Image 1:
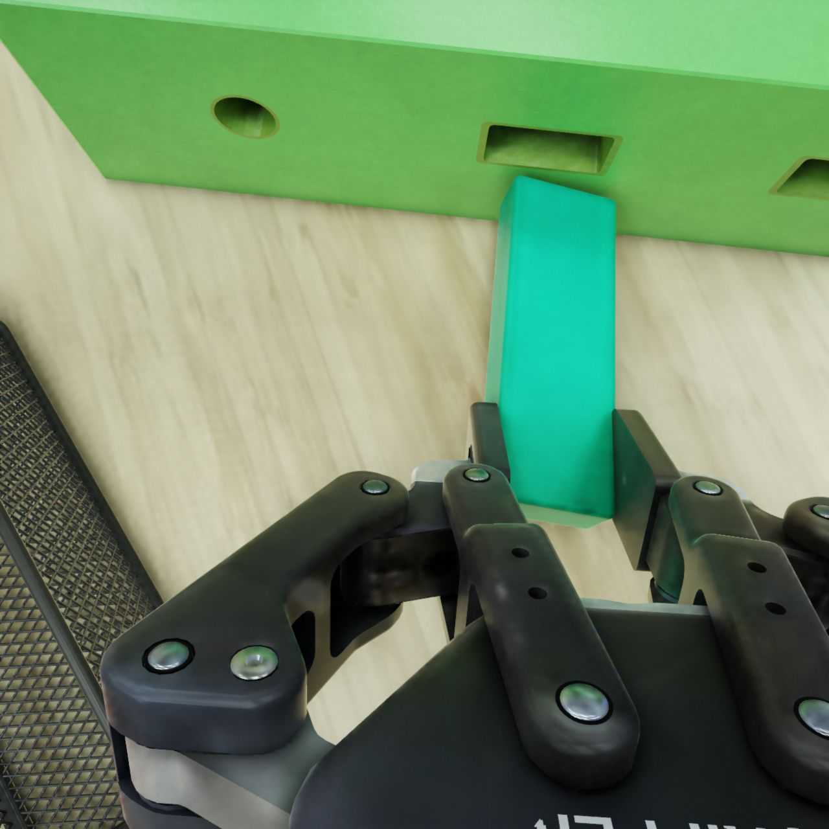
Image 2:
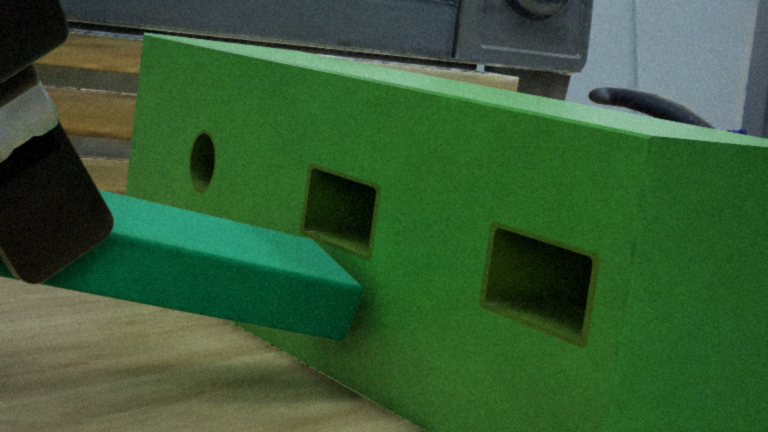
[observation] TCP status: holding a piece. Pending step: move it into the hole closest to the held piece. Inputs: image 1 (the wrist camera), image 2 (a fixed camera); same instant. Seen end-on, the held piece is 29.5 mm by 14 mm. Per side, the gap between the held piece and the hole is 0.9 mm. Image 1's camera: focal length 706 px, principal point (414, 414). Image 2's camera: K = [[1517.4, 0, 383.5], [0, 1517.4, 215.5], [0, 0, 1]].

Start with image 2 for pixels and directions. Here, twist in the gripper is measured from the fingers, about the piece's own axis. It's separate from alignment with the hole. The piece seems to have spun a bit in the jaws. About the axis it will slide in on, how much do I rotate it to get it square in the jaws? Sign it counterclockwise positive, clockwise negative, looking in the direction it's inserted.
12.8°

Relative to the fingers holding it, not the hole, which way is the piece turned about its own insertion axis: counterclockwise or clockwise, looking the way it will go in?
Clockwise
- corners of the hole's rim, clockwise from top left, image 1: (489, 124), (616, 137), (598, 173), (482, 161)
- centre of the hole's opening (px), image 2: (338, 210)

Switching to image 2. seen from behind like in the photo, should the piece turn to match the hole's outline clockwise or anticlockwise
anticlockwise
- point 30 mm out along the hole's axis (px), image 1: (538, 256)
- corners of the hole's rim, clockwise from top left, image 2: (311, 167), (376, 188), (367, 256), (303, 231)

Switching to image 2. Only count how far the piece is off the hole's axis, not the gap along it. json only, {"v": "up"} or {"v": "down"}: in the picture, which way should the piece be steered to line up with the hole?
{"v": "up"}

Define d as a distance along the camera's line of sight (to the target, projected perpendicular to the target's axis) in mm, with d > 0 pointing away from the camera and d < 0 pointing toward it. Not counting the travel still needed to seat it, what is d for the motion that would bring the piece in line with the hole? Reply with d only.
3
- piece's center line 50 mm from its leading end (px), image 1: (550, 359)
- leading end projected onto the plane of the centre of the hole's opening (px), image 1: (558, 189)
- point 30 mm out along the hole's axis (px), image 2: (223, 204)
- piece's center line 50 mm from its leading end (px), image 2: (134, 248)

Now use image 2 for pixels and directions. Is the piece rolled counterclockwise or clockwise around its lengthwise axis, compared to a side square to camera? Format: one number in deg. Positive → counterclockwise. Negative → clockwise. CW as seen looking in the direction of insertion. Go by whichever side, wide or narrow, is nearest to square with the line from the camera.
-18.4
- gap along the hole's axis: 4 mm
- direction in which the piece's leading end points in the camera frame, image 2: [0.82, 0.21, 0.54]

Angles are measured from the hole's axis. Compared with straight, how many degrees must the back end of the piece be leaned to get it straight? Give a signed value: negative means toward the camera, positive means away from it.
+1.6°

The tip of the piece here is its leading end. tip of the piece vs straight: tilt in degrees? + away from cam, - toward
+1.6°
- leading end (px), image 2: (329, 289)
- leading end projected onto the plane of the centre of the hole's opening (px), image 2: (342, 290)
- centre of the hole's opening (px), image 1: (546, 150)
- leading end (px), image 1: (557, 201)
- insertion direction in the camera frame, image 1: [0.11, -0.97, 0.23]

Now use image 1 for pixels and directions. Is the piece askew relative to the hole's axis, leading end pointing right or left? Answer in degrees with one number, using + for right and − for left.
-1.4

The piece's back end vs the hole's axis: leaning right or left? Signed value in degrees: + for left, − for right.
-1.4
